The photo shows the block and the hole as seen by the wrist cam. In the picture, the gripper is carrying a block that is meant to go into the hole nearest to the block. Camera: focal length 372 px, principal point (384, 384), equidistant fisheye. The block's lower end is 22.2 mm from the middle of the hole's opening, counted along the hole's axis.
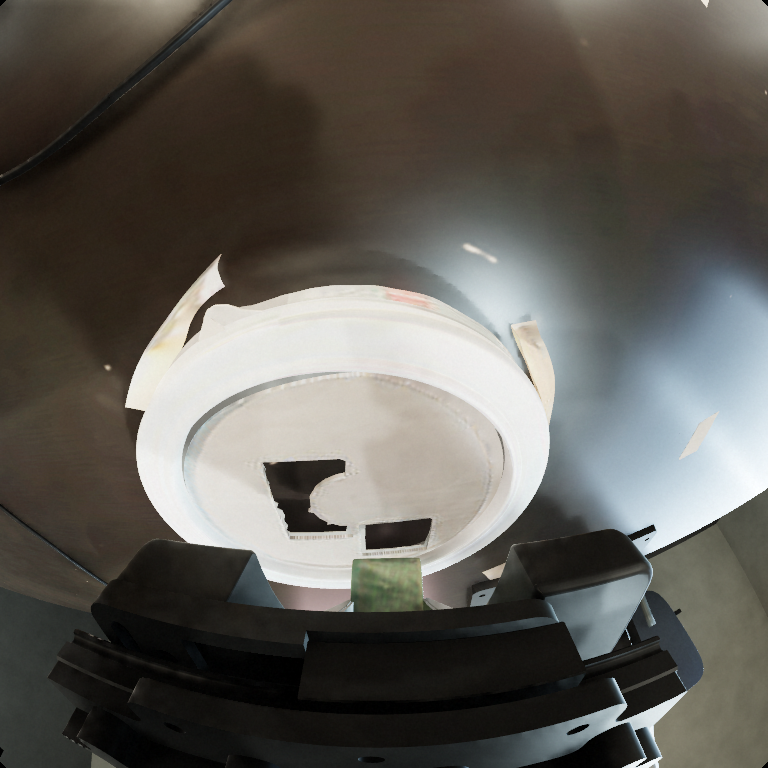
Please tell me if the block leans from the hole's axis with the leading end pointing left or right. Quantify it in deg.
right, 6.0°
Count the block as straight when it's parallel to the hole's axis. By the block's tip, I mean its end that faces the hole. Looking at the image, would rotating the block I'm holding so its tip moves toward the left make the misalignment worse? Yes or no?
No
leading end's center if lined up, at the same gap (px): (401, 576)
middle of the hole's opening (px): (396, 538)
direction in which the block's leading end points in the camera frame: [-0.01, -0.67, 0.74]
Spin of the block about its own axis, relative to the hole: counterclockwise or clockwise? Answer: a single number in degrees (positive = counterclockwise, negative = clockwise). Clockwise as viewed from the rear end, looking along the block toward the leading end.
1.7
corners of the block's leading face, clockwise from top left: (351, 557), (421, 555), (418, 576), (358, 577)
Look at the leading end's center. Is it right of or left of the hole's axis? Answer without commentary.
left
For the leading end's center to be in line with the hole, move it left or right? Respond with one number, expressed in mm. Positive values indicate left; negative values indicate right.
-6
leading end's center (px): (387, 568)
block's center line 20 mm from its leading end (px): (387, 608)
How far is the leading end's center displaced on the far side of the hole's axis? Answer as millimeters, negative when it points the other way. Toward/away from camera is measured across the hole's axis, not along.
-12
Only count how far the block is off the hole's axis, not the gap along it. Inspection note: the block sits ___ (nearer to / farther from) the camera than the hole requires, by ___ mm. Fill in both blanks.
Nearer to, 12 mm
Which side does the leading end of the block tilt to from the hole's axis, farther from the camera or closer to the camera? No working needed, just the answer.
closer
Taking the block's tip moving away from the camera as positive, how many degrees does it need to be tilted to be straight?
4.9°
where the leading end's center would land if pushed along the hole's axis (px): (382, 528)
